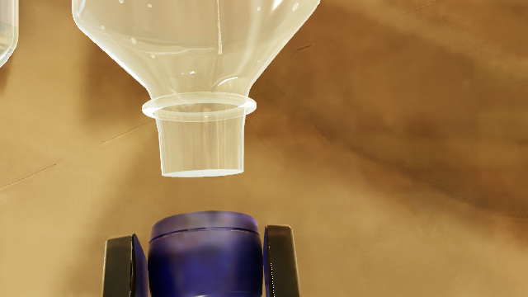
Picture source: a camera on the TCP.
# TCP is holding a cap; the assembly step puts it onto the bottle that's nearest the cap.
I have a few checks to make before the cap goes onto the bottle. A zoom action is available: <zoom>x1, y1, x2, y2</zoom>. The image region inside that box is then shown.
<zoom>100, 107, 290, 297</zoom>
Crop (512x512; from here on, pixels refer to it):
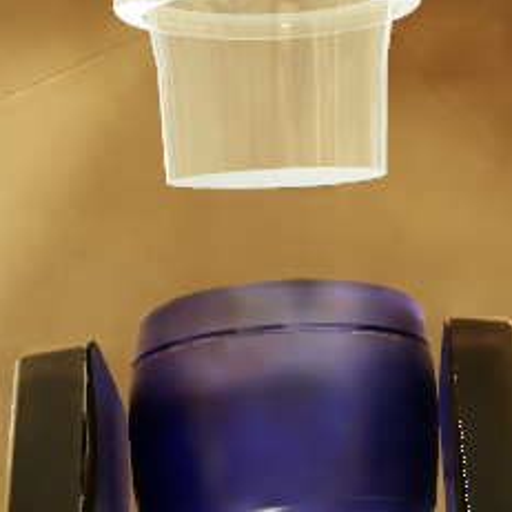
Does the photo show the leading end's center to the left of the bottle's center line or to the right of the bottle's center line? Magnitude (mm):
0 mm
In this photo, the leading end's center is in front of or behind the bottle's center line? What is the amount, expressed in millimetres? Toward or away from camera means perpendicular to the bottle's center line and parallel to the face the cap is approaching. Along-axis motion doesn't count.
Can't tell exactly from this view: somewhere between 5 mm in front and 7 mm behind. I'd look again from closer, or from another side.
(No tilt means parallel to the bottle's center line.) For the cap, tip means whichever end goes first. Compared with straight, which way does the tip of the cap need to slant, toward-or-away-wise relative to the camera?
Toward the camera
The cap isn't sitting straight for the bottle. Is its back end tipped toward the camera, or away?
Toward
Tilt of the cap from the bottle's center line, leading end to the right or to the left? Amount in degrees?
0.1 deg right
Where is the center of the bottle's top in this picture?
[278, 179]
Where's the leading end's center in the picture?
[281, 318]
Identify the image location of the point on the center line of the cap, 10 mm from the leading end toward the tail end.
[285, 415]
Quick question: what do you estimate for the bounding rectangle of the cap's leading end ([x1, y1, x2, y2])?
[135, 276, 424, 352]
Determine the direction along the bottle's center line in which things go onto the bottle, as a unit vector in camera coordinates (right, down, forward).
[-0.06, -0.99, 0.12]
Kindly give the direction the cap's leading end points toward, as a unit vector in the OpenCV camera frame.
[-0.09, -0.92, 0.39]
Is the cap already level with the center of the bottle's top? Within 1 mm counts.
no
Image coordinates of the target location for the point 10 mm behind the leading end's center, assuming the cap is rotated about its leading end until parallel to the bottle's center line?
[285, 416]
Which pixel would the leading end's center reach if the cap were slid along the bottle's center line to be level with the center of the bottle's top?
[275, 181]
